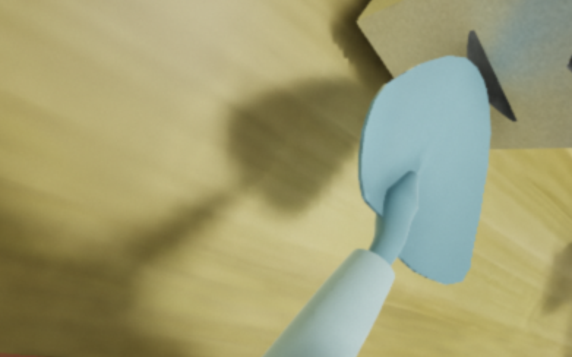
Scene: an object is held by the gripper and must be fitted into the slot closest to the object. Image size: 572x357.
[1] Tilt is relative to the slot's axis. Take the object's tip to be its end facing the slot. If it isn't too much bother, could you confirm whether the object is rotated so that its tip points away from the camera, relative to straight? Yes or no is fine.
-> Yes
